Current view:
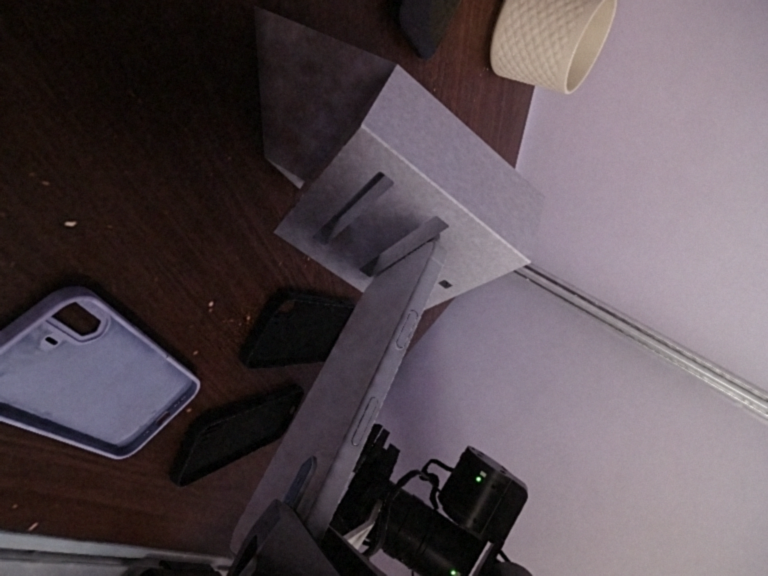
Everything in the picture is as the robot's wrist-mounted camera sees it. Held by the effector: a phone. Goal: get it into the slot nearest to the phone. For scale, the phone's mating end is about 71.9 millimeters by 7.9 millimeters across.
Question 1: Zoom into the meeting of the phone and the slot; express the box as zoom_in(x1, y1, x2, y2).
zoom_in(190, 140, 600, 550)
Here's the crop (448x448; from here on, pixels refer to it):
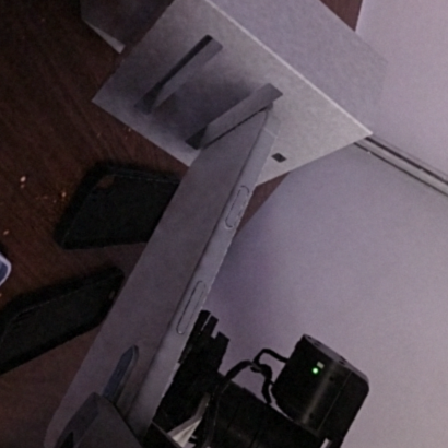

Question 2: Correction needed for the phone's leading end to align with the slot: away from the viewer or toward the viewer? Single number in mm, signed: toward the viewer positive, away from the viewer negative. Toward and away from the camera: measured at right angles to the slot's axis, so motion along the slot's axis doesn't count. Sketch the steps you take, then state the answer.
Leading end at (236, 135), slot at (228, 120)
Gap along the axis ≈ 3.0 mm
Pushed straight in, it lands at (238, 130)
Its miss has a component of 4.9 px away from the viewer
Scale that way ≈ 1.25 px/mm
Offset = 4.9 / 1.25 = 3.9 mm
Final answer: 3.9

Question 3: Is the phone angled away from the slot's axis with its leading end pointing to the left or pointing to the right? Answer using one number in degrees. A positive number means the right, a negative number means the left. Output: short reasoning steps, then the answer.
Leading end at (236, 135)
50 mm back along its center line: (193, 221)
If it were straight, that would be at (200, 224)
The difference has a component of 7.6 px to the left
At about 2.36 px/mm, that's 7.6 / 2.36 = 3.2 mm
Its rear end leans asin(3.2 / 50) = 4° that way, so its leading end points to the right
Final answer: 4

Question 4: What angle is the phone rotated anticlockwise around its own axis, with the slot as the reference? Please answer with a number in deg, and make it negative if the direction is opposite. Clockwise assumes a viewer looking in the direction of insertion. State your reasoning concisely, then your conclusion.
Across its leading end, its midline runs from (230, 130) to (242, 139)
Matched to the slot, that would run from (230, 130) to (242, 140)
So it's rolled about 2° anticlockwise
Final answer: 2

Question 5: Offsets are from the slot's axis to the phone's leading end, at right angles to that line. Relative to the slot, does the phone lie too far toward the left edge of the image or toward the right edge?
It lies too far toward the right edge.

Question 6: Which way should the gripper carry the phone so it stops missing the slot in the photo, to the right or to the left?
It should carry it to the left.

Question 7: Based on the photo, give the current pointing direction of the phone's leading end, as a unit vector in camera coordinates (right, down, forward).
[0.39, -0.76, 0.52]

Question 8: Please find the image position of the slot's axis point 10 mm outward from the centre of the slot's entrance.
(221, 136)

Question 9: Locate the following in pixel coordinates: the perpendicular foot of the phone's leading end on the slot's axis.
(226, 125)
